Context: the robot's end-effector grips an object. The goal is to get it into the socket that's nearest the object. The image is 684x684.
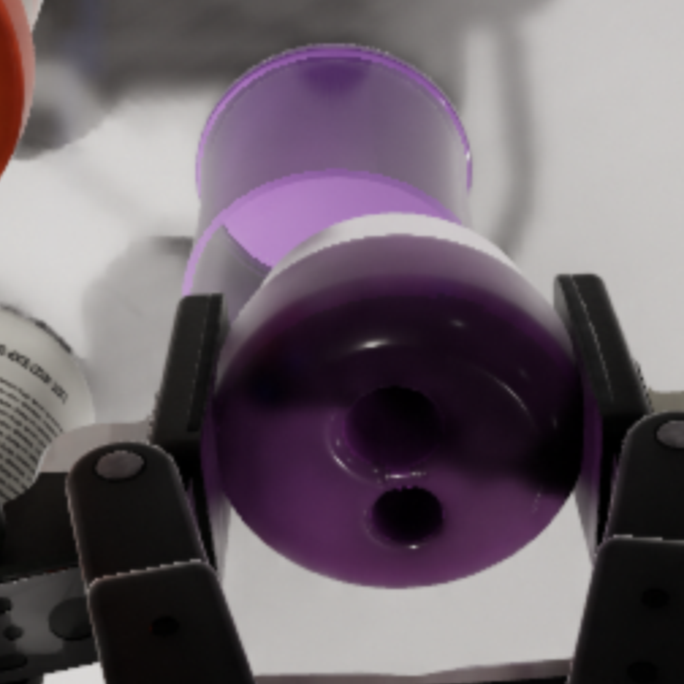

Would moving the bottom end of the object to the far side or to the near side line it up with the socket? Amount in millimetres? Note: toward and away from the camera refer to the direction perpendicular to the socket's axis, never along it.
Near side, 0.4 mm
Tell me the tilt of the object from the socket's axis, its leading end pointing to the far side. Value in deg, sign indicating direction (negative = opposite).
4
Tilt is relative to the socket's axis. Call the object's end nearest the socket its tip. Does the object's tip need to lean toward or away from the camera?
It needs to lean toward the camera.
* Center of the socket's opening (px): [336, 306]
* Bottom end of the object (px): [394, 346]
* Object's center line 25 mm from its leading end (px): [400, 454]
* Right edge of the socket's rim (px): [482, 298]
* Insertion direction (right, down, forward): [-0.06, -0.36, 0.93]
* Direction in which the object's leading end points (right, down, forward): [-0.04, -0.30, 0.95]
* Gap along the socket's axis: 10.1 mm
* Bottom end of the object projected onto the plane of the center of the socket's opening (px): [391, 305]
